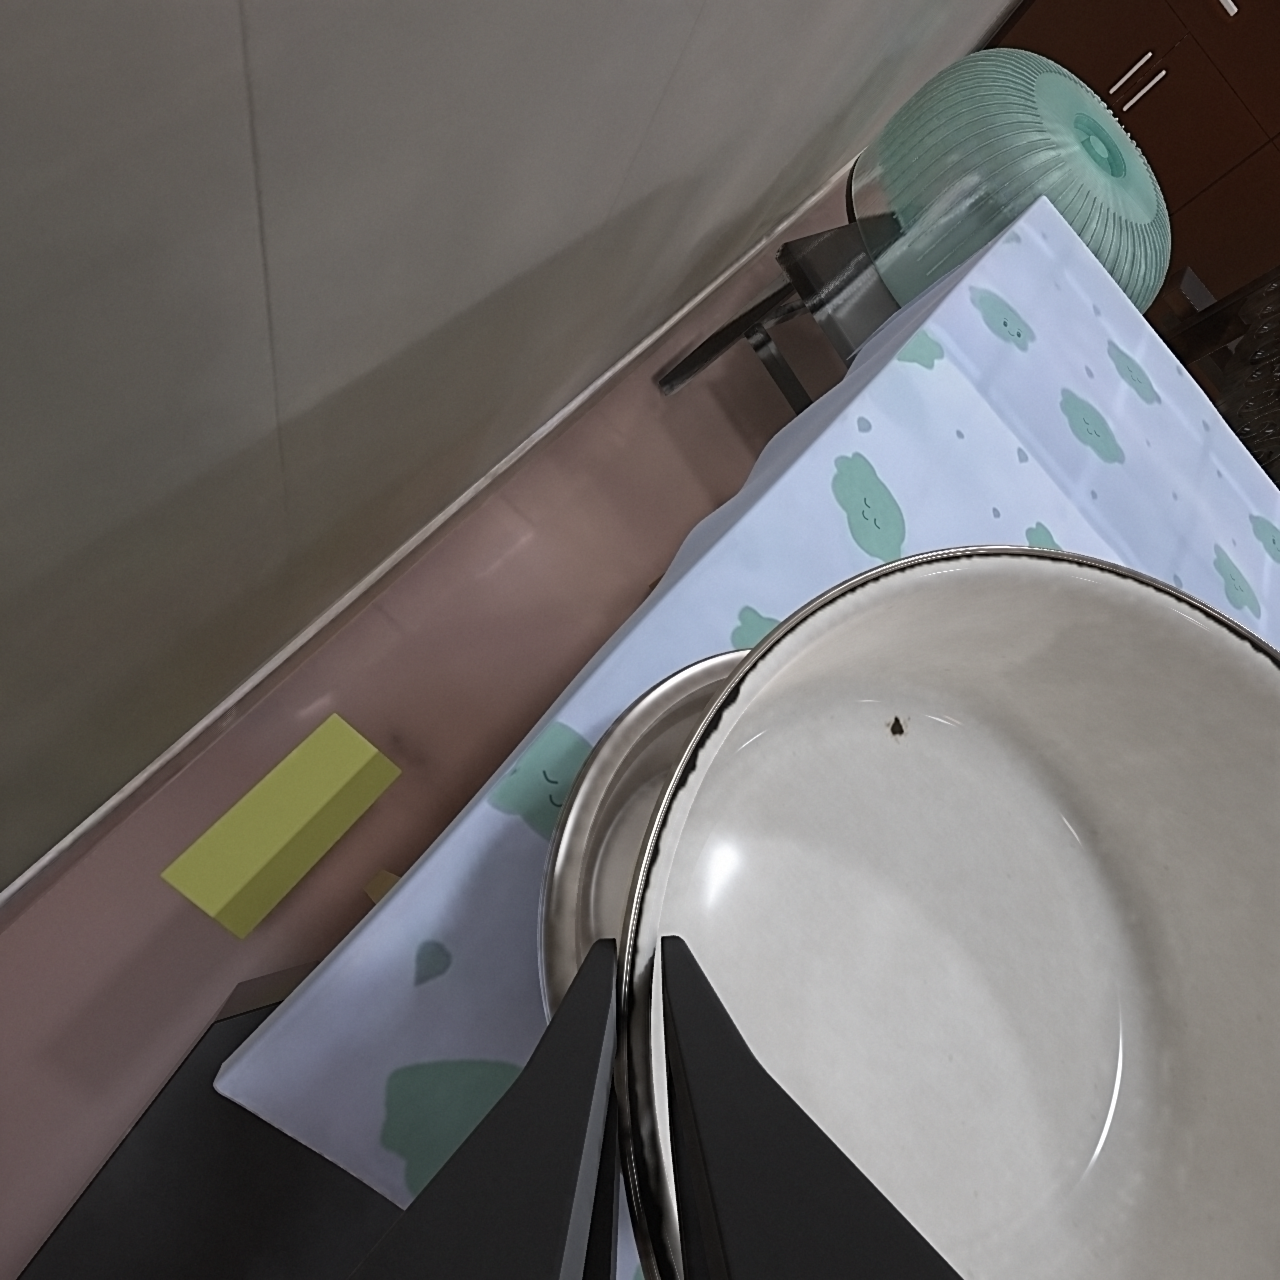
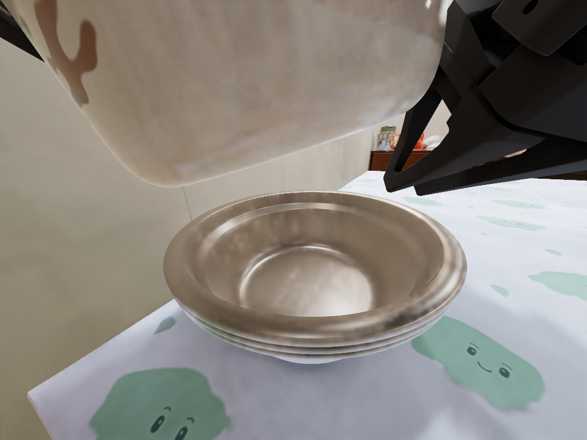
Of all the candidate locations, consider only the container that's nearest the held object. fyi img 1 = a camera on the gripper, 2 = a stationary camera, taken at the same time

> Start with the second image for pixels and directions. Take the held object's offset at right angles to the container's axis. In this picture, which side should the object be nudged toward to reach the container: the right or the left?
It should be nudged toward the right.
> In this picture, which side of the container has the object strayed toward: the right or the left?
It has strayed toward the left.
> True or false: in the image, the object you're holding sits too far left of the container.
True
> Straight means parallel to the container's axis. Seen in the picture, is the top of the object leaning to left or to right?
left
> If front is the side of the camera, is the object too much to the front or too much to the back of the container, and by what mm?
Too much to the front, 9.0 mm.
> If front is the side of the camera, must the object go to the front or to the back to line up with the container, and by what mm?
To the back, 9.0 mm.
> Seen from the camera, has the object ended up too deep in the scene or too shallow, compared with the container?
Too shallow
